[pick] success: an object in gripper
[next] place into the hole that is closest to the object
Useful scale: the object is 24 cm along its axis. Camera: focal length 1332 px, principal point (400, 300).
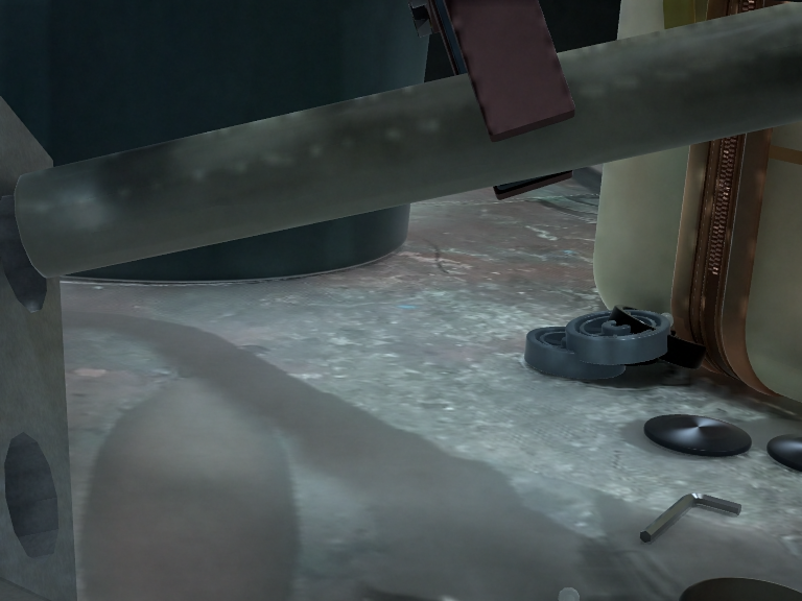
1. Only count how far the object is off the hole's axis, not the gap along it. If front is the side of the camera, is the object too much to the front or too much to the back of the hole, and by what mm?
Too much to the back, 2 mm.
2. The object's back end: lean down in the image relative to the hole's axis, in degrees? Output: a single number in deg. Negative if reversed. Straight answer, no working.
0
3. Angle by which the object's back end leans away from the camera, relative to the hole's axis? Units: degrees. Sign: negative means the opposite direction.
0
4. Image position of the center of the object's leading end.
(32, 227)
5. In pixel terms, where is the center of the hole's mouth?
(22, 253)
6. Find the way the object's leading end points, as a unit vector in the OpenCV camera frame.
[-0.98, 0.21, 0.08]
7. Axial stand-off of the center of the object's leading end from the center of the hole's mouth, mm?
3 mm
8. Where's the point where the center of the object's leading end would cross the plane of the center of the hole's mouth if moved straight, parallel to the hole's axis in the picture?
(19, 230)
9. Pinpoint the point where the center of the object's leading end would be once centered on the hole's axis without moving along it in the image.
(35, 250)
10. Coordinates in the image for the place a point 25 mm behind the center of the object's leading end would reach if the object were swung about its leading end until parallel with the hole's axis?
(126, 206)
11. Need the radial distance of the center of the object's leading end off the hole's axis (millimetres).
6
